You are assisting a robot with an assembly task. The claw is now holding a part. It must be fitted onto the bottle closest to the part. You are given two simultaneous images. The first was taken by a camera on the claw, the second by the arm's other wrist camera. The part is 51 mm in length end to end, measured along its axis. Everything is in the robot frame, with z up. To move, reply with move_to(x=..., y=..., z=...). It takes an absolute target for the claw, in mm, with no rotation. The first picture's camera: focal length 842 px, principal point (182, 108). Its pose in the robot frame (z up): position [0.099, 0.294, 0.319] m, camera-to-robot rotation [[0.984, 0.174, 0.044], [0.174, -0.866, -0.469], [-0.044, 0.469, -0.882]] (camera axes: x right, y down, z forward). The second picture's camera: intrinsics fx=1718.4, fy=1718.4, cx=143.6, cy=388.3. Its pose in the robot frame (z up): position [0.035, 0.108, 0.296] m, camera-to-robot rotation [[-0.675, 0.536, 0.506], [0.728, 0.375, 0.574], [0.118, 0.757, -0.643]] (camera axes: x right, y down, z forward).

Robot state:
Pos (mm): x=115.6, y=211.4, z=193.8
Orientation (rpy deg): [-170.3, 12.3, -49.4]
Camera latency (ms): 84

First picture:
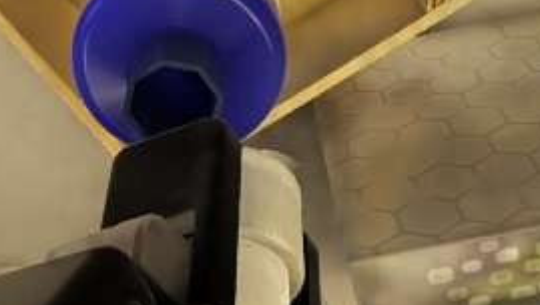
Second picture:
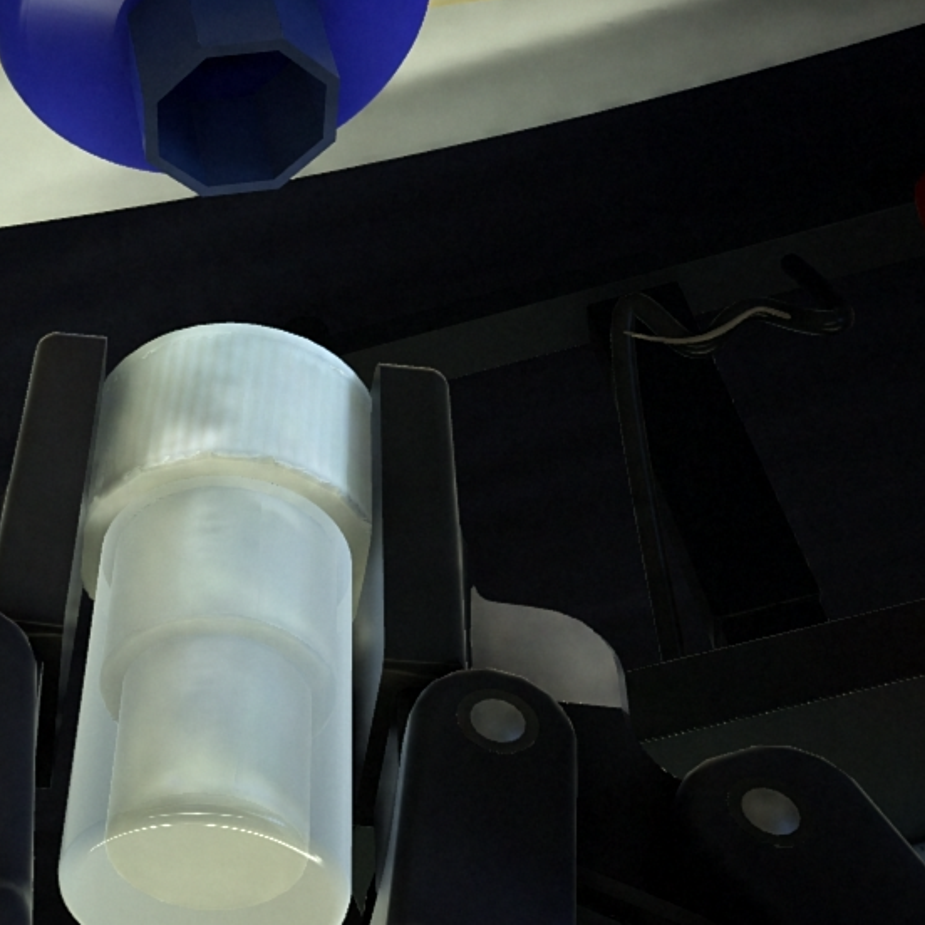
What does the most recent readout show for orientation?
[-170.3, 12.3, -49.4]
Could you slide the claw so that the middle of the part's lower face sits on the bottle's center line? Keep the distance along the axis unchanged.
move_to(x=105.3, y=209.5, z=193.8)
